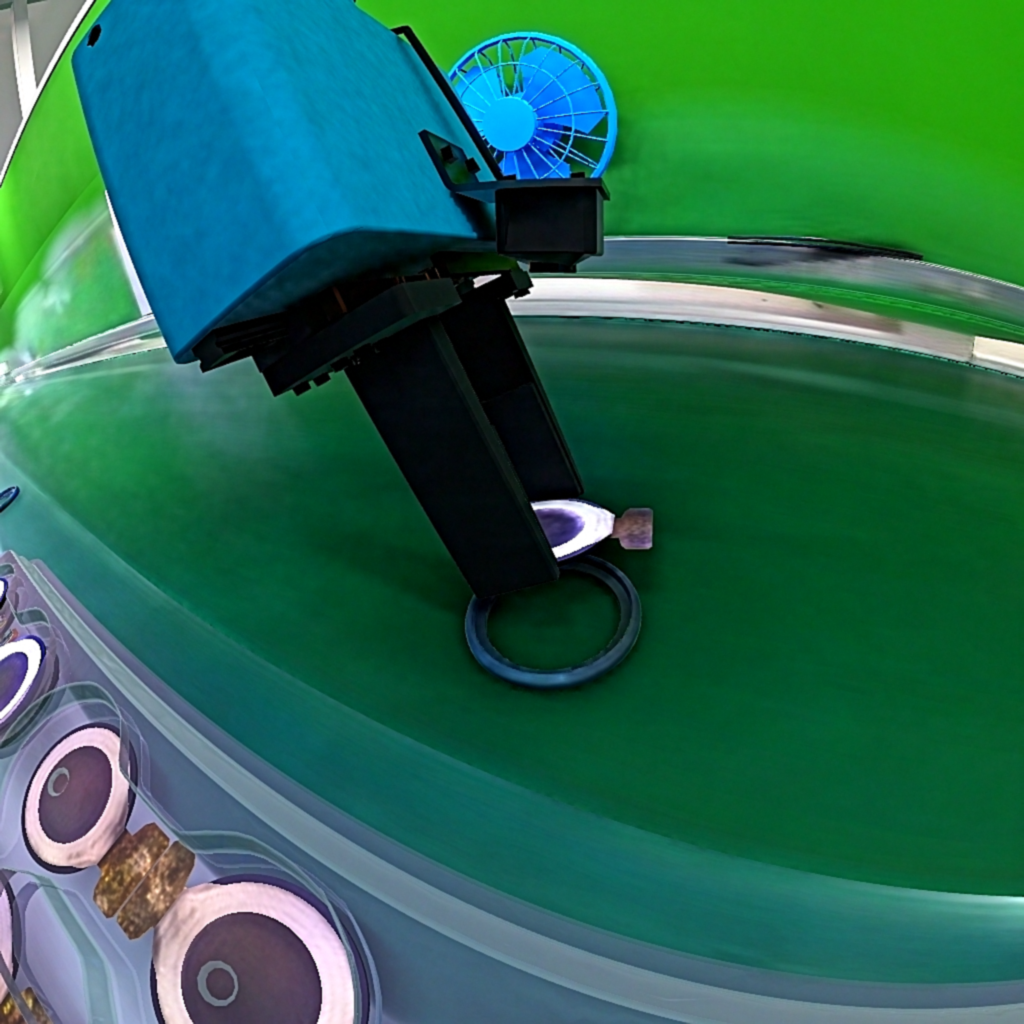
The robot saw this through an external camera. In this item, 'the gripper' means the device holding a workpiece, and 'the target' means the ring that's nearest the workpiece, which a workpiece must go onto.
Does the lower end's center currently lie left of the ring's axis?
No
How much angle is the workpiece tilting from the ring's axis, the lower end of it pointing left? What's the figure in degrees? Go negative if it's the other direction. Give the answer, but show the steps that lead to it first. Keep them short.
Lower end at (561, 535)
10 mm back along its center line: (556, 505)
If it were straight, that would be at (558, 508)
The difference has a component of 1.3 px left
At about 3.45 px/mm, that's 1.3 / 3.45 = 0.4 mm
Its rear end leans asin(0.4 / 10) = 2° that way, so its lower end points right
So: -2
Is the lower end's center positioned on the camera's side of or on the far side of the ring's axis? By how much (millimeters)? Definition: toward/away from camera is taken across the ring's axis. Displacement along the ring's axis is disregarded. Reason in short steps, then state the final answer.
Lower end at (561, 535), ring at (551, 607)
Gap along the axis ≈ 7.4 mm
Pushed straight on, it lands at (563, 553)
Its miss has a component of 51.8 px away from the camera
Scale that way ≈ 2.38 px/mm
Offset = 51.8 / 2.38 = 21.8 mm
So: 21.8 mm to the far side
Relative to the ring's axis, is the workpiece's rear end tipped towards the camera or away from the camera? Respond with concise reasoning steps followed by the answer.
If it were straight, the workpiece would be seen about 51° from end-on
It's seen about 63° from end-on
Its rear end leans 63 - 51 = 12° away from the camera, so its lower end points towards the camera
So: Away
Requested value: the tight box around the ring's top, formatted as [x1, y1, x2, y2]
[465, 549, 640, 680]
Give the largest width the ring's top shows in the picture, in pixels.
177
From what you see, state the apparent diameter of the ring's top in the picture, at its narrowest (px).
128
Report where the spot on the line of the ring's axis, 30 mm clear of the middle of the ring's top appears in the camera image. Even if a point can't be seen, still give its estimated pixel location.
(538, 523)
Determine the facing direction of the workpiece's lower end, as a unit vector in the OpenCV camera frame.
[0.19, 0.90, 0.40]
